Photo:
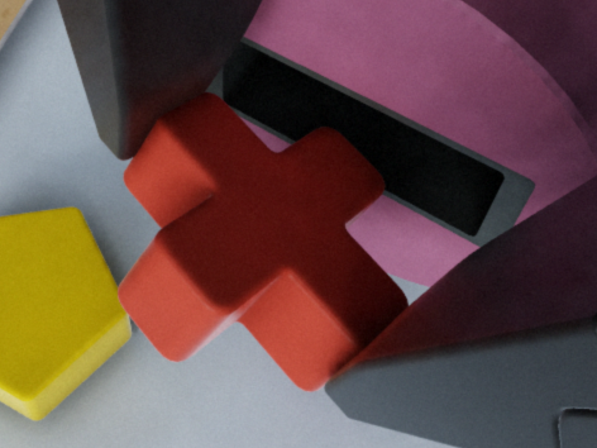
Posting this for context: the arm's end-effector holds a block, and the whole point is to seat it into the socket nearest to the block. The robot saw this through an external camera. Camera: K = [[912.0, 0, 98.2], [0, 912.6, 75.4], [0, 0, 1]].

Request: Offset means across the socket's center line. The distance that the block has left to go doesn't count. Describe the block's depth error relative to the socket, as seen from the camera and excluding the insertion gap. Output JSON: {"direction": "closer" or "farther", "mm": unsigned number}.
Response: {"direction": "farther", "mm": 4.1}
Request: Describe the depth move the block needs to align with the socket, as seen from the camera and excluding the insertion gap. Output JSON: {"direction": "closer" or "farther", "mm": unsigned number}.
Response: {"direction": "closer", "mm": 4.1}
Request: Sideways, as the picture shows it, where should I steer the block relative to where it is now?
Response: Further left
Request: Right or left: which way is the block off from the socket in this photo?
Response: It's off to the right.
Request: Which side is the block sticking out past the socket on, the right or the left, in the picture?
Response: right
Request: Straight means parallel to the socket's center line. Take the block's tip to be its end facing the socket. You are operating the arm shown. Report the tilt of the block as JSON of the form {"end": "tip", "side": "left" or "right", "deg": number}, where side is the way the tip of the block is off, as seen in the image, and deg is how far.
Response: {"end": "tip", "side": "right", "deg": 12.5}
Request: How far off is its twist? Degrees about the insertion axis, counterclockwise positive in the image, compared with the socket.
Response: -14.8
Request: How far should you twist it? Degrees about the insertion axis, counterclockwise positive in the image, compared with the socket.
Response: +14.8
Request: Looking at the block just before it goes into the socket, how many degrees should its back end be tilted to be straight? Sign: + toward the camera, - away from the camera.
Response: -21.0°
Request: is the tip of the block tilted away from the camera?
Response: yes
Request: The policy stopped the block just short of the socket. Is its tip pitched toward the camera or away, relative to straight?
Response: Its tip is pitched away from the camera.
